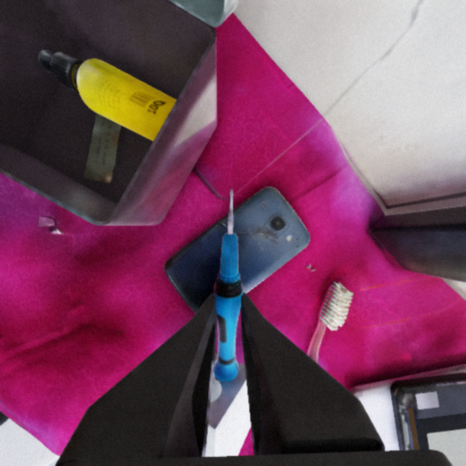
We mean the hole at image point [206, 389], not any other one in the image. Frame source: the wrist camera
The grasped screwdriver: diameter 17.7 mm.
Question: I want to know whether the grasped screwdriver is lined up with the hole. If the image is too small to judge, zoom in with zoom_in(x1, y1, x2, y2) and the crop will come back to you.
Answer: zoom_in(140, 280, 320, 460)
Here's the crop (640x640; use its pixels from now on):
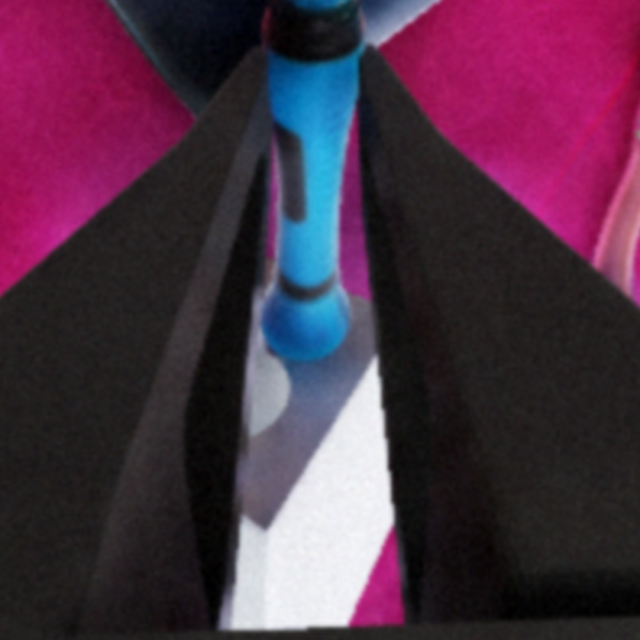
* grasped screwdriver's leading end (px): [305, 317]
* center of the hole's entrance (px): [237, 389]
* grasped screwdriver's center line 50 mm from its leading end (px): [312, 97]
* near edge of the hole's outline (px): [233, 439]
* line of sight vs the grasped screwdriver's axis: 37°
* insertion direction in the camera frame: [-0.02, 1.00, 0.01]
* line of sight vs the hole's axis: 49°
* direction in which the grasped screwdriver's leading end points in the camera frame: [-0.03, 0.96, 0.28]
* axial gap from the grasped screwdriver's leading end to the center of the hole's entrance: 4 mm
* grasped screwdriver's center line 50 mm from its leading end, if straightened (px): [311, 58]
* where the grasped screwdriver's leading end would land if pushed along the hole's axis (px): [304, 340]
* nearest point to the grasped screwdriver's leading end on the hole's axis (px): [237, 364]
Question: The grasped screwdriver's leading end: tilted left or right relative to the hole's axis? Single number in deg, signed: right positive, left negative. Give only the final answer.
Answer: 0
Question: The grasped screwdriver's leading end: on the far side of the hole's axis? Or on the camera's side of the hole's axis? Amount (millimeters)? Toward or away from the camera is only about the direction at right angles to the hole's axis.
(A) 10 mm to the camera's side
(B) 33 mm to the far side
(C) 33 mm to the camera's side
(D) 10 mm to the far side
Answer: D
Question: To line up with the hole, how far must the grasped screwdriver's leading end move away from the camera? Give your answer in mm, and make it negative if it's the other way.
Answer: -10
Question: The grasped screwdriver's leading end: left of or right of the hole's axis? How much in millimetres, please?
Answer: right, 12 mm
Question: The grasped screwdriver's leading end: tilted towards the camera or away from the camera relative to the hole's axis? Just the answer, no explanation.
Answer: away
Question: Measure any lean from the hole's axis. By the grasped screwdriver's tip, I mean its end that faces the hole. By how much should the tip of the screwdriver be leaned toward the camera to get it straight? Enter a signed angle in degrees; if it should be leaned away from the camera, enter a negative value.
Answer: 16°
